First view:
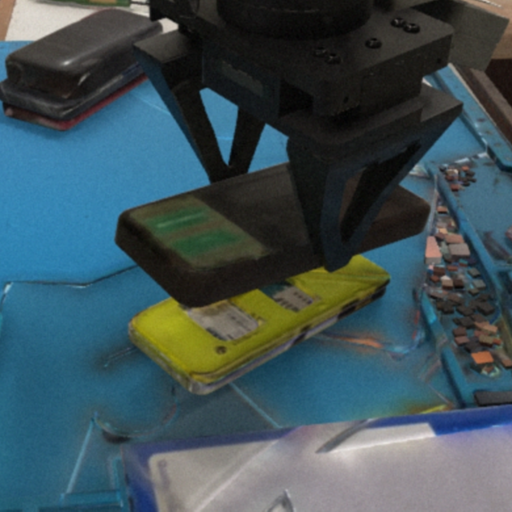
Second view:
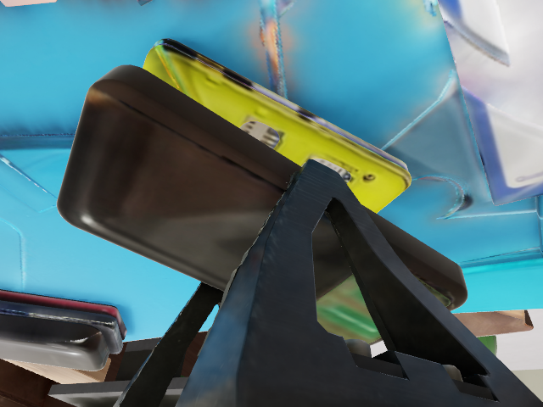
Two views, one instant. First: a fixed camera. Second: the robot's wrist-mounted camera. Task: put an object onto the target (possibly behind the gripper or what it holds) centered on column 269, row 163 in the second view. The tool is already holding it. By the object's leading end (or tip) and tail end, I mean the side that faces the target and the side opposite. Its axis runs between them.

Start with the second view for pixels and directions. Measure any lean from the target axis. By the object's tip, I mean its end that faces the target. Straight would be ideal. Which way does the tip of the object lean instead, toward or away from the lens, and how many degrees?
Away from the lens, 4°
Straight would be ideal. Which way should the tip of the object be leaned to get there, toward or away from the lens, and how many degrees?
Toward the lens, 4°
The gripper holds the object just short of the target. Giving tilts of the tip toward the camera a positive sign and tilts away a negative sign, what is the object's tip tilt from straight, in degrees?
-4°
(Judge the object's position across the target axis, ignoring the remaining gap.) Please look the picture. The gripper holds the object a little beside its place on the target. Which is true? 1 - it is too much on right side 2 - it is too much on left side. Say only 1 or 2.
1
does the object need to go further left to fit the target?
yes
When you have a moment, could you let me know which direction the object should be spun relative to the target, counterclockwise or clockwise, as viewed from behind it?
Counterclockwise
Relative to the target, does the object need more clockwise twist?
No.
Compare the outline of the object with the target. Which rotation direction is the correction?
Counterclockwise
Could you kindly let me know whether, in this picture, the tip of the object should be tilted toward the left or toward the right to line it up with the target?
The tip should be tilted toward the left.
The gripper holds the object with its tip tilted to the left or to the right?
The tip is tilted to the right.
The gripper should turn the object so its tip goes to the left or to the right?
So the tip goes to the left.
